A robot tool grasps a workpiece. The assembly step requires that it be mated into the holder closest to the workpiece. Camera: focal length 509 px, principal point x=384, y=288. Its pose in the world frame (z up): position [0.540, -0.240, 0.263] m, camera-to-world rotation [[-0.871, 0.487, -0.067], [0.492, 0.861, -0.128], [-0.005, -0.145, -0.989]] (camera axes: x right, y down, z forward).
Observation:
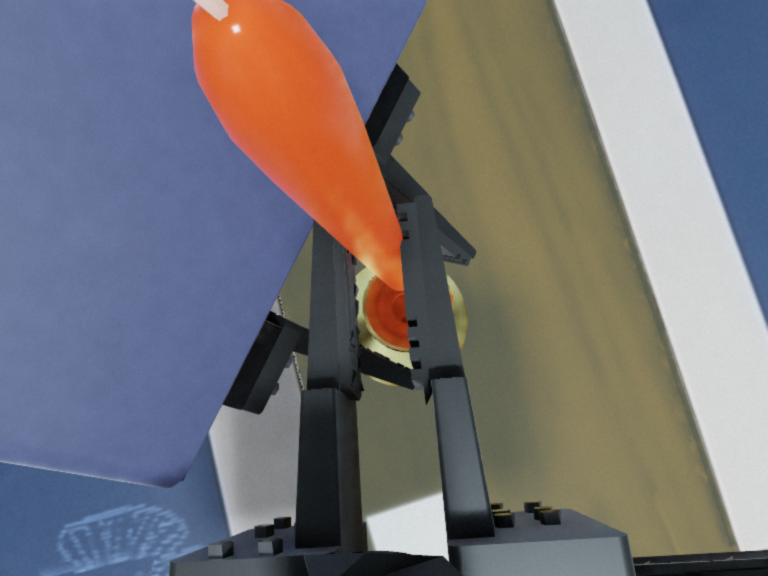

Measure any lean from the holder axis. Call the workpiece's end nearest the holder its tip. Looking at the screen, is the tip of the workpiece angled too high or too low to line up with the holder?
Too high

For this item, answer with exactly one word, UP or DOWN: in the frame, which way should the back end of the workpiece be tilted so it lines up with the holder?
UP

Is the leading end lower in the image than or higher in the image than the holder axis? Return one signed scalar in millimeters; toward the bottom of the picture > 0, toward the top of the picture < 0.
-10.7

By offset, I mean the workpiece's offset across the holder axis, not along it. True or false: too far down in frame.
False

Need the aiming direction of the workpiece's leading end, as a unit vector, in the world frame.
[-0.11, -0.03, -0.99]

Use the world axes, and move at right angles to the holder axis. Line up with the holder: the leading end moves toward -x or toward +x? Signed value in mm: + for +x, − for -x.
2.6

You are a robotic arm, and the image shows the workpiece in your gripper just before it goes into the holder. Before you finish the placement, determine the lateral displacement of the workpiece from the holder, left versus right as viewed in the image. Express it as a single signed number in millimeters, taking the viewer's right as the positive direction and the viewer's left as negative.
-3.0 mm

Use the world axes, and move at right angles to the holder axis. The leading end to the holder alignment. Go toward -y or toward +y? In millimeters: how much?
10.8 mm +y

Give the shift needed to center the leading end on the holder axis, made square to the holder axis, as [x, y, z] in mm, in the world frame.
[2.6, 10.8, 0.0]
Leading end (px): x=400, y=275
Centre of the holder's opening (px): x=407, y=305
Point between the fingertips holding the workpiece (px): x=376, y=221
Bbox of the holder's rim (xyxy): [367, 265, 448, 346]
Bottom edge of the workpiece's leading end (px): x=400, y=291
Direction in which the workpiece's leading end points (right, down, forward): [0.09, 0.06, 0.99]

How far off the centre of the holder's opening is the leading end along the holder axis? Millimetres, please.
Unclear when looking along the axis: probably 0 to 15 mm. A side view would settle it.
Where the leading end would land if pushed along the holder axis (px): x=399, y=277
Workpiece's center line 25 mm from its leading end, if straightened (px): x=402, y=262
